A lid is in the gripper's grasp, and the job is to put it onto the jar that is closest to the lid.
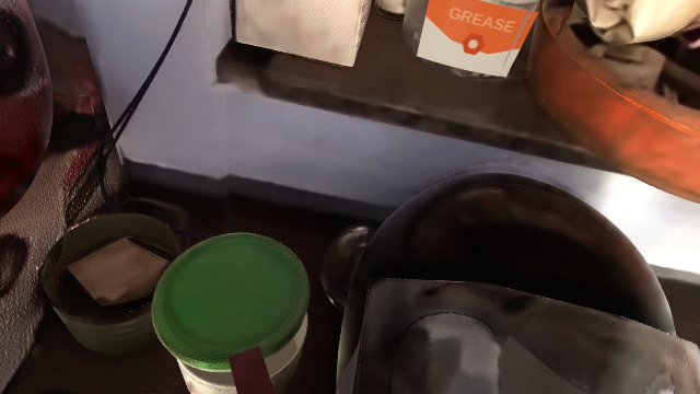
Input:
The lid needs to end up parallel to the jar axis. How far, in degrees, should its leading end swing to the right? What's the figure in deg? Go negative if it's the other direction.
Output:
-6

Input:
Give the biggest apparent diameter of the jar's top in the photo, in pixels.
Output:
139

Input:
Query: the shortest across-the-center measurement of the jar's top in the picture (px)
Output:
121

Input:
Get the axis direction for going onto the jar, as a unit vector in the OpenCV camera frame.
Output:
[-0.16, 0.68, 0.72]

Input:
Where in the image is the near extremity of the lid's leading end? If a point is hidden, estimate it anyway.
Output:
(236, 371)

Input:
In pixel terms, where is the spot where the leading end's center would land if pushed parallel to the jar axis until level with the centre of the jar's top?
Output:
(235, 314)

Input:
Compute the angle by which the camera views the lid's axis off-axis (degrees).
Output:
33

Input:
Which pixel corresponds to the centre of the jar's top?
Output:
(241, 319)

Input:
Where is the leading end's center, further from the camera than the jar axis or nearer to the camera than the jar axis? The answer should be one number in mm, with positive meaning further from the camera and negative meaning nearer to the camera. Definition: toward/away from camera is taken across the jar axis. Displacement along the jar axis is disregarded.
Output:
5.3

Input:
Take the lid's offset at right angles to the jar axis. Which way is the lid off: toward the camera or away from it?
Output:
Away from the camera, 5.3 mm.

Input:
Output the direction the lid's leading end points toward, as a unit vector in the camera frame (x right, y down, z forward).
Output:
[-0.05, 0.69, 0.72]

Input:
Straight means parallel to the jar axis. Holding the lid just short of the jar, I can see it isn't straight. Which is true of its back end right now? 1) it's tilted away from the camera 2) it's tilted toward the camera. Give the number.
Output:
1

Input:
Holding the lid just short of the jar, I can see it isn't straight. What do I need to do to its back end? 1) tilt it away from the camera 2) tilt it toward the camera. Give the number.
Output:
2

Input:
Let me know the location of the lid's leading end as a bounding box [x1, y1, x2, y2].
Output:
[155, 240, 308, 372]

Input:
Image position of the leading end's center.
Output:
(234, 299)

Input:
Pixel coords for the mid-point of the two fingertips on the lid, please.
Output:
(246, 360)

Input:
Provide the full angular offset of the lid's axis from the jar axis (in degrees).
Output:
6
